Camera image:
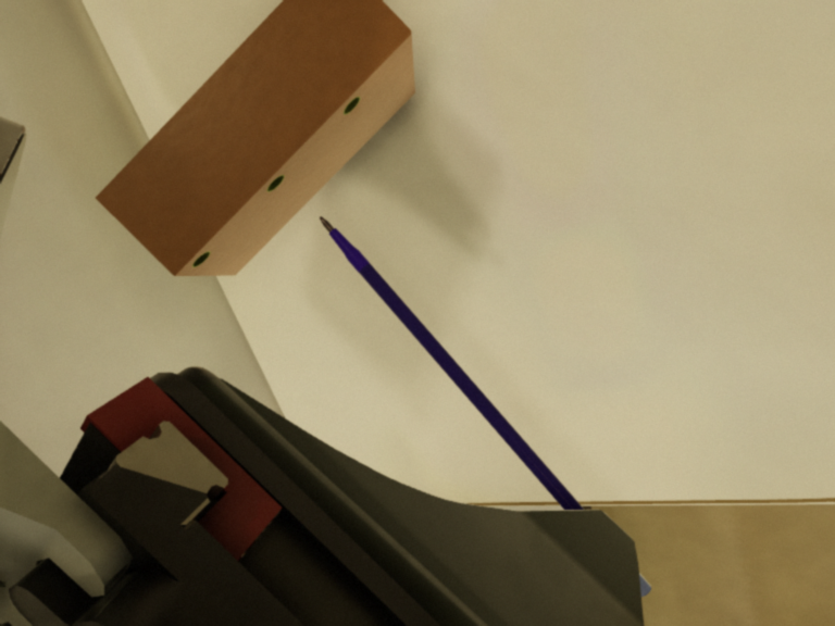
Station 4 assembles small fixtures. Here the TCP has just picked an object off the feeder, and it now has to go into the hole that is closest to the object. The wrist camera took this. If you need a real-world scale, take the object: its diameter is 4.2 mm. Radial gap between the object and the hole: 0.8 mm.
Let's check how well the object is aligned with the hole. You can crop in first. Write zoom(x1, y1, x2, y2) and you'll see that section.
zoom(190, 130, 390, 330)
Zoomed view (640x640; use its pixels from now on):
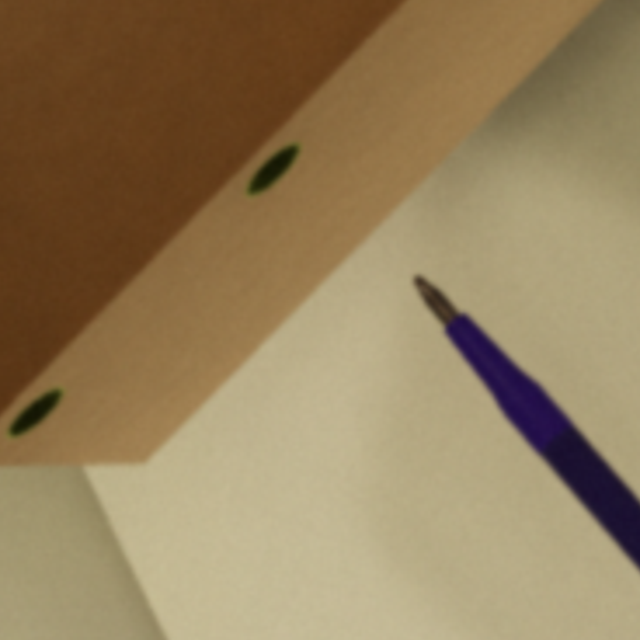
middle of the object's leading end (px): (415, 277)
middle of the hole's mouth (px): (273, 169)
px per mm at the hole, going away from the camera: 3.6
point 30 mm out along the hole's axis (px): (525, 425)
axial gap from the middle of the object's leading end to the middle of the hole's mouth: 13.2 mm
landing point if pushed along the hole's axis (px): (309, 169)
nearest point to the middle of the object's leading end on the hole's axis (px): (385, 282)
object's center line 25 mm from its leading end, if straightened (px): (615, 479)

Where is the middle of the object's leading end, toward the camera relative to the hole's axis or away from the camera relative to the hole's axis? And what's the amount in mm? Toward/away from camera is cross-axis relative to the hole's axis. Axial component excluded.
away, 7.4 mm

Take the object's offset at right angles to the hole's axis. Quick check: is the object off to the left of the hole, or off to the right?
It's off to the right.

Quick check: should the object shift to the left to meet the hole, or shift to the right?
It should shift to the left.

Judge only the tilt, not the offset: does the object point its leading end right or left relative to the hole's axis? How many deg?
right, 4°

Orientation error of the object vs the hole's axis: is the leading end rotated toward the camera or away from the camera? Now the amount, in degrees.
away, 8°

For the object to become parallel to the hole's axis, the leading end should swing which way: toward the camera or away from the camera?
toward
